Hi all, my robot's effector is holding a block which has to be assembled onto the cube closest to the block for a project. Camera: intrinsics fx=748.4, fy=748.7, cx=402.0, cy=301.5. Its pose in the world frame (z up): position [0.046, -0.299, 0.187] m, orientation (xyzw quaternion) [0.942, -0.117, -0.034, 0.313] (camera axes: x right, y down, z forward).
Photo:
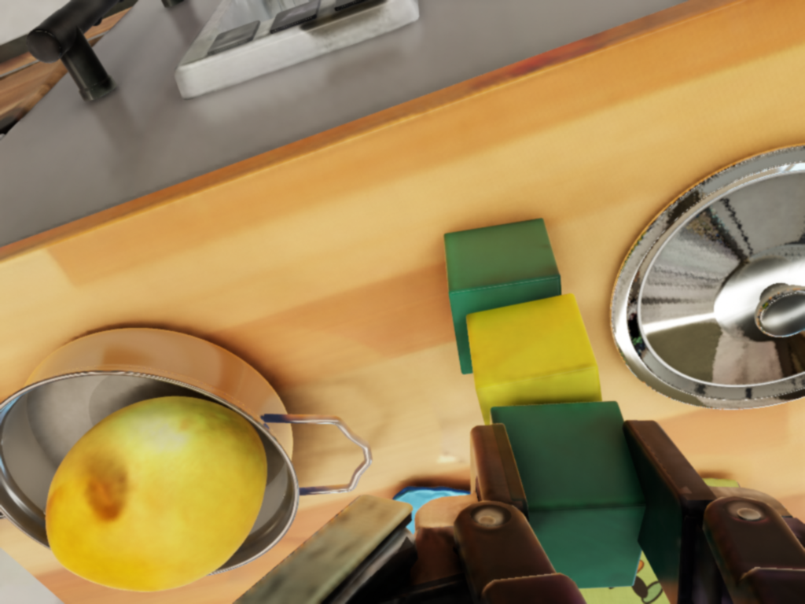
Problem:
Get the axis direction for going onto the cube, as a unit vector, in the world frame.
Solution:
[0.00, 0.00, -1.00]
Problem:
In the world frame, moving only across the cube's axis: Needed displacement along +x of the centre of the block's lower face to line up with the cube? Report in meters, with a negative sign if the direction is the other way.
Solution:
0.0001
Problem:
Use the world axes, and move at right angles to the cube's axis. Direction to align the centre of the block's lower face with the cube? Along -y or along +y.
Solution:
+y
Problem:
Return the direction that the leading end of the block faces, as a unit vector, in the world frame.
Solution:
[-0.01, 0.01, -1.00]
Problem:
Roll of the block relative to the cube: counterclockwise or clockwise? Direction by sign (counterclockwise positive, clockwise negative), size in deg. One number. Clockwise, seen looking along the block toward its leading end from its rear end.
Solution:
-10.4
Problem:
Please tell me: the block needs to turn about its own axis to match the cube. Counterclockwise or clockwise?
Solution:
Counterclockwise
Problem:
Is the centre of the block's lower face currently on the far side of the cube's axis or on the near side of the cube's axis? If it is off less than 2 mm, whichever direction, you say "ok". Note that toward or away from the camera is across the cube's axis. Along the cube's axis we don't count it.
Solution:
Far side
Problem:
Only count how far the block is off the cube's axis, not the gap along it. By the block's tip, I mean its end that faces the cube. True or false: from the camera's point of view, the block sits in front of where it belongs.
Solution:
False
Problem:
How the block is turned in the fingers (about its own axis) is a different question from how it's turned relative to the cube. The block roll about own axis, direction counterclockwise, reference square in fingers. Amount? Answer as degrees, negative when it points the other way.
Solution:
0.6
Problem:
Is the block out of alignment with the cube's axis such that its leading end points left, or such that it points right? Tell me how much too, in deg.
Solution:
0.5° left
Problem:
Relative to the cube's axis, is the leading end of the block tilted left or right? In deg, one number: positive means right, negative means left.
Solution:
-0.5
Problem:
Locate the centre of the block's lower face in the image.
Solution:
(549, 445)
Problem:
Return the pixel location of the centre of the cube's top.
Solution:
(545, 423)
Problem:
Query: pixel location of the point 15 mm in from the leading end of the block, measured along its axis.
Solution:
(561, 496)
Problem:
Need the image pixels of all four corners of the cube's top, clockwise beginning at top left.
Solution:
(475, 387), (600, 365), (609, 456), (496, 474)
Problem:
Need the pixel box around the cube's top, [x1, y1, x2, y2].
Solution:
[475, 365, 609, 474]
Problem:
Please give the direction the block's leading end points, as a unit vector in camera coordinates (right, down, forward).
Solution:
[-0.02, -0.60, 0.80]
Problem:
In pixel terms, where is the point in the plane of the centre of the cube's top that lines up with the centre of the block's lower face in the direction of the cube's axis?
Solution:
(546, 431)
